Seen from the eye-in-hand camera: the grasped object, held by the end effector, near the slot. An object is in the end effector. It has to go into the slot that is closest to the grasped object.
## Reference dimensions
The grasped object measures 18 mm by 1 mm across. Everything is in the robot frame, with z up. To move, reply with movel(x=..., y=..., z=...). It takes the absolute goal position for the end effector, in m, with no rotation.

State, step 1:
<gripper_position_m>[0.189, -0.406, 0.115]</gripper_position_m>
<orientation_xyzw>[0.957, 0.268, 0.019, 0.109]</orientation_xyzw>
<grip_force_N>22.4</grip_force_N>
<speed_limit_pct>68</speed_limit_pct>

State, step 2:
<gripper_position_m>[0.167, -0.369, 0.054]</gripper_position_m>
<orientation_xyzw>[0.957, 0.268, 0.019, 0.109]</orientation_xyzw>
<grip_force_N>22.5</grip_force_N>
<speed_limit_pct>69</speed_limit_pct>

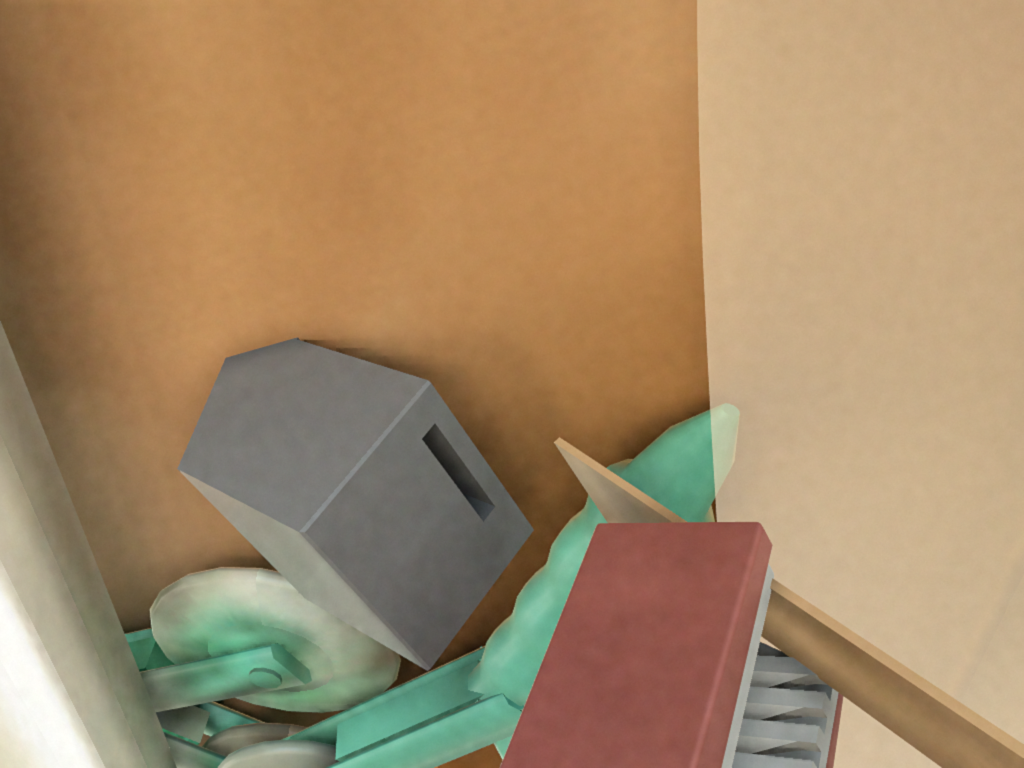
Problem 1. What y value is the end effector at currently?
-0.369 m
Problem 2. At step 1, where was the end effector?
[0.189, -0.406, 0.115]
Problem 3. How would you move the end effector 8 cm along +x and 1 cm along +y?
movel(x=0.247, y=-0.359, z=0.054)
